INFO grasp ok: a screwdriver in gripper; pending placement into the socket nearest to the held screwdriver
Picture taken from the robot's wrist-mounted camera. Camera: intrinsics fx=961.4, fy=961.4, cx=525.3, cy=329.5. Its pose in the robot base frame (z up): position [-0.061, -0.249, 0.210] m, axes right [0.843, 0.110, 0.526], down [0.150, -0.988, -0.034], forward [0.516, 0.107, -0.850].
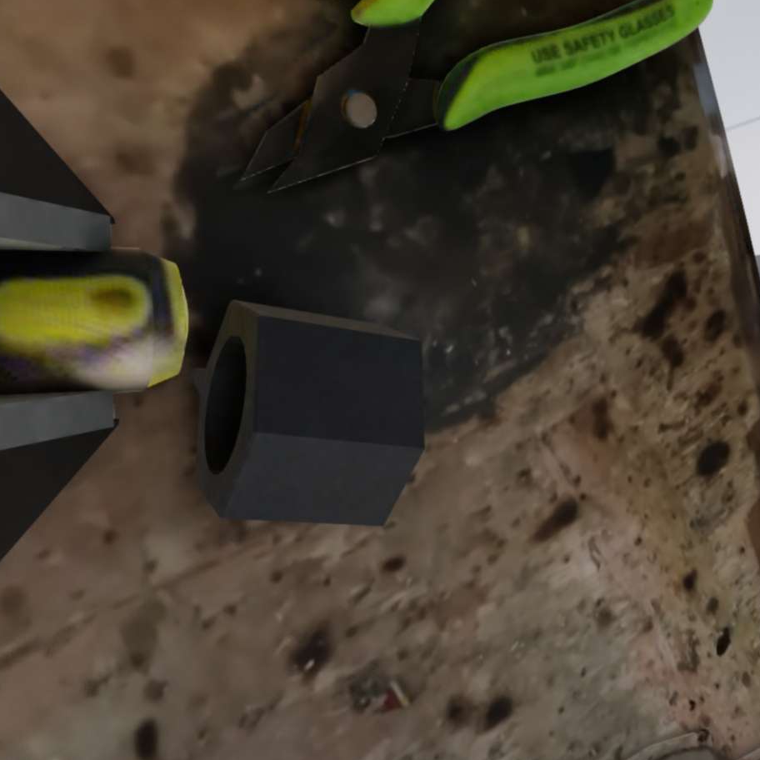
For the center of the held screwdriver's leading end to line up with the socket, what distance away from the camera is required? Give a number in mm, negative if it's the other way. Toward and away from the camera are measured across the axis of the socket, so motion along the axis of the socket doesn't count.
3.7
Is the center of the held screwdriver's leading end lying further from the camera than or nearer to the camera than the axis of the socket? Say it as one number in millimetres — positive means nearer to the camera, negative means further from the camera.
3.7
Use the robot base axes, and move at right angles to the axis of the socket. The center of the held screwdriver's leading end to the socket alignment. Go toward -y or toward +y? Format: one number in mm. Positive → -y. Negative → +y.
13.5
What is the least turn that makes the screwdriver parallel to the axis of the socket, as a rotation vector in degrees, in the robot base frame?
[0, 3, -10]
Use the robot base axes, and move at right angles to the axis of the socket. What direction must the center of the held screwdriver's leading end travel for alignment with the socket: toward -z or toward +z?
-z
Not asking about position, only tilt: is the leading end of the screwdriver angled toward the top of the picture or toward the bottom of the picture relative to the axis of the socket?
up
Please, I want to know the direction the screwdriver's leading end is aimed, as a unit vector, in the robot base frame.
[0.98, 0.18, 0.04]
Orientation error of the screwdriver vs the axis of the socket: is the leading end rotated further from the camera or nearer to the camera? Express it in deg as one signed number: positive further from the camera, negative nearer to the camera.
-2.2
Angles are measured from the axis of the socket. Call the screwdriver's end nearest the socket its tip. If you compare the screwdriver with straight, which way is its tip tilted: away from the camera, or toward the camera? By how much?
Toward the camera, 2.2 degrees
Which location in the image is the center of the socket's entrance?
[224, 403]
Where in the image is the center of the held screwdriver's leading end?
[184, 318]
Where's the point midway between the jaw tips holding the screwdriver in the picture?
[29, 322]
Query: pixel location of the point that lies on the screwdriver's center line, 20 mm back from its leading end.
[52, 321]
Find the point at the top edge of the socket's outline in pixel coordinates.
[235, 333]
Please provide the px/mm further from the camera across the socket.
1.5
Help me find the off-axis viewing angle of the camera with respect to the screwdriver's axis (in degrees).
80.3°
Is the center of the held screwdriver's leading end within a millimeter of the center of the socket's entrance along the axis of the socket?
no
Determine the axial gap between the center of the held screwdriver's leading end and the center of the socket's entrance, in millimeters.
9.8 mm
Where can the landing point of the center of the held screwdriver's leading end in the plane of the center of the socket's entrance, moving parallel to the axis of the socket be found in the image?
[241, 327]
